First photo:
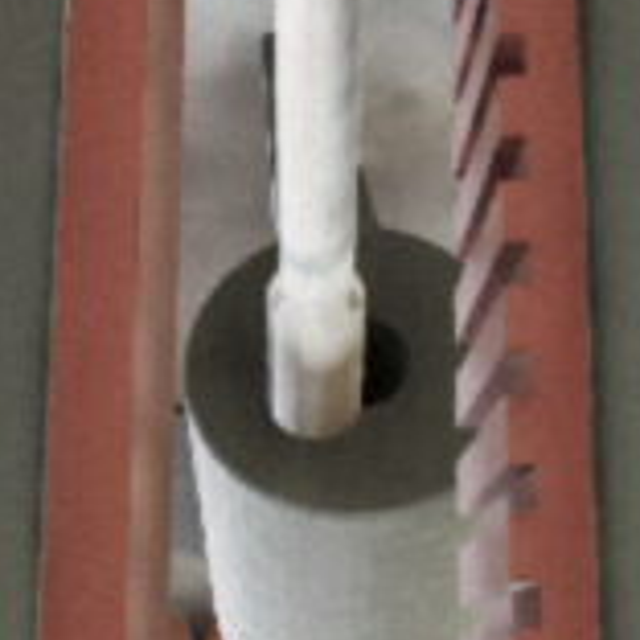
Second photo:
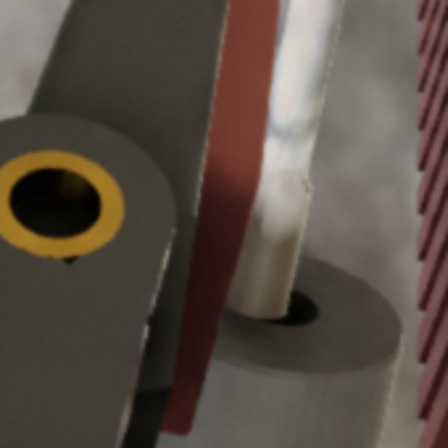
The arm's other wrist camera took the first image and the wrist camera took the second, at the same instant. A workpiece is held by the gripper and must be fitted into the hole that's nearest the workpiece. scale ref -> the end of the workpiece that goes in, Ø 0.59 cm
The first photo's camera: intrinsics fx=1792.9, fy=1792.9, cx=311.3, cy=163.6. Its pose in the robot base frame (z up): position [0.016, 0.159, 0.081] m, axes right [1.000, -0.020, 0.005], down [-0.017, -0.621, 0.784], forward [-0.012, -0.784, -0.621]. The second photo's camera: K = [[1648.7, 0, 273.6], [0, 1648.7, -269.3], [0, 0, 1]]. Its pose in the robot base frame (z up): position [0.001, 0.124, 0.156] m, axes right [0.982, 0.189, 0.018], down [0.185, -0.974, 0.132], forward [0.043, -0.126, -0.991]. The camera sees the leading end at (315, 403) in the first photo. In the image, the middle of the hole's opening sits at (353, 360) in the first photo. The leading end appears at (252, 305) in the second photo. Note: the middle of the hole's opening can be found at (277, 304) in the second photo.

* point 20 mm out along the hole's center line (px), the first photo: (352, 181)
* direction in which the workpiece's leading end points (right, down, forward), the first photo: [0.00, 0.72, 0.70]
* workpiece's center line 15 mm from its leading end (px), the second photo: (288, 137)
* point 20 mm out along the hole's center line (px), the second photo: (320, 94)
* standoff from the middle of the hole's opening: 1.6 mm
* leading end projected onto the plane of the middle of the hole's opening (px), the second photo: (249, 322)
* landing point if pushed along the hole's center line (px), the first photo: (315, 415)

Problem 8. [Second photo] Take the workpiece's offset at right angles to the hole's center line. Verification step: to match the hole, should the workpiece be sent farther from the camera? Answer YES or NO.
YES

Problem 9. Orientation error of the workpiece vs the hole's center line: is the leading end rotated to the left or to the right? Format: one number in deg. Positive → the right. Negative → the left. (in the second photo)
-0.7

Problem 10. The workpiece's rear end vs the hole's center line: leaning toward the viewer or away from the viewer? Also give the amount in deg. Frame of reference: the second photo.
7.4° away

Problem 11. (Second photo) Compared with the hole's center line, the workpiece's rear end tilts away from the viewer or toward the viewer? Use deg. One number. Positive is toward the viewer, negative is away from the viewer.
-7.4

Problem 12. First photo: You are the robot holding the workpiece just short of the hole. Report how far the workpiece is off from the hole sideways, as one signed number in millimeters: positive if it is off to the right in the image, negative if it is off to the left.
-2.6 mm

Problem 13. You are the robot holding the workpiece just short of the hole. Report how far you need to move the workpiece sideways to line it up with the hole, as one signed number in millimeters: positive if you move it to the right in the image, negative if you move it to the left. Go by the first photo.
+2.6 mm
